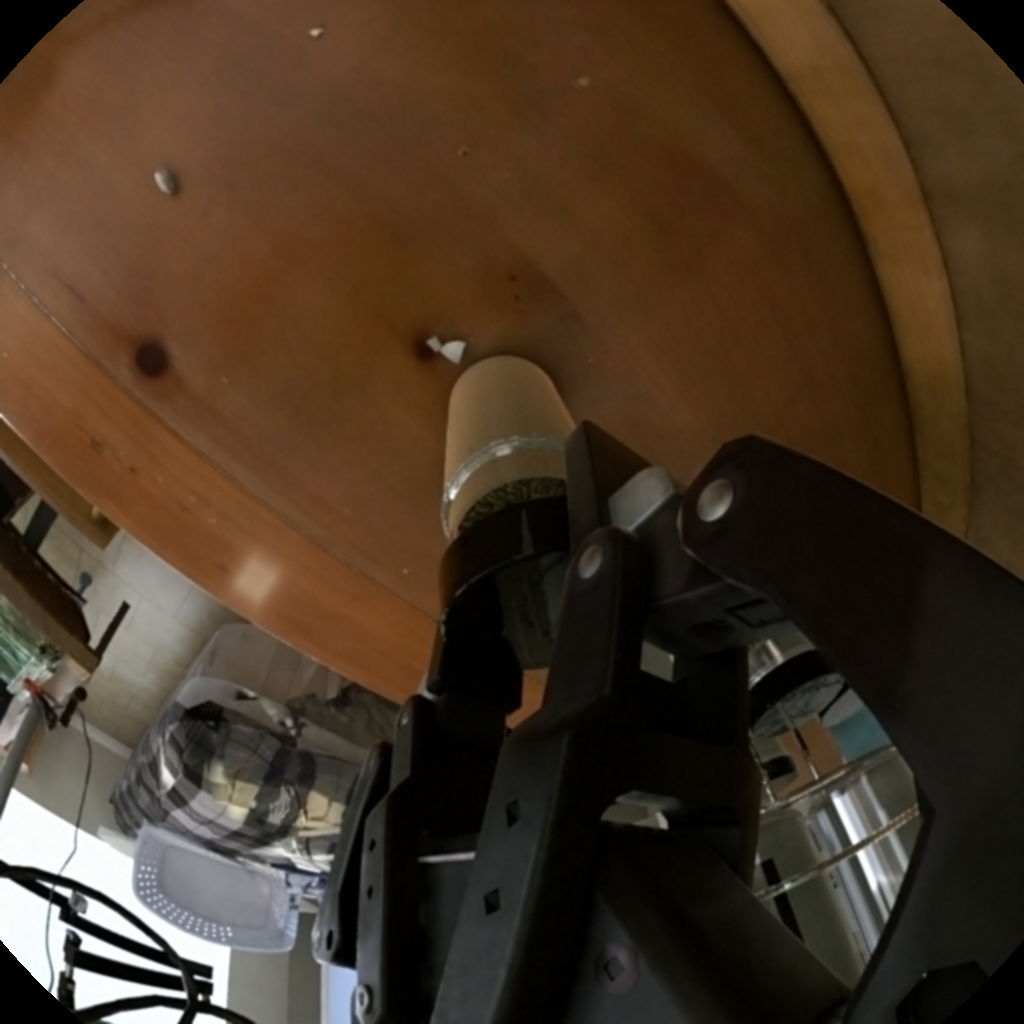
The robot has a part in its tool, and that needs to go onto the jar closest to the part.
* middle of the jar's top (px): [535, 546]
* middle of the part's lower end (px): [542, 572]
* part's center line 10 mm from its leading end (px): [551, 611]
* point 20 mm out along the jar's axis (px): [548, 609]
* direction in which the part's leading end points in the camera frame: [-0.15, -0.69, 0.70]
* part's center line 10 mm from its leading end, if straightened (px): [549, 605]
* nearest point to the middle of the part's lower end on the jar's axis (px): [540, 573]
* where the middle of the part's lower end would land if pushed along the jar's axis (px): [536, 546]
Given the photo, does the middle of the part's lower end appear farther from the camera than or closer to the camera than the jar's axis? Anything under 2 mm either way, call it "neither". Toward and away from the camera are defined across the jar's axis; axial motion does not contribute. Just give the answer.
neither
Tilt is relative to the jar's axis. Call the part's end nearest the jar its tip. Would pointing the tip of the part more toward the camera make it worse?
Yes
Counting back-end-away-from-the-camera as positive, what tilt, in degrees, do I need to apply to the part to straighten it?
-10.8 degrees
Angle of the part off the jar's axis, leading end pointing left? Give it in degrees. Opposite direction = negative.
1.2
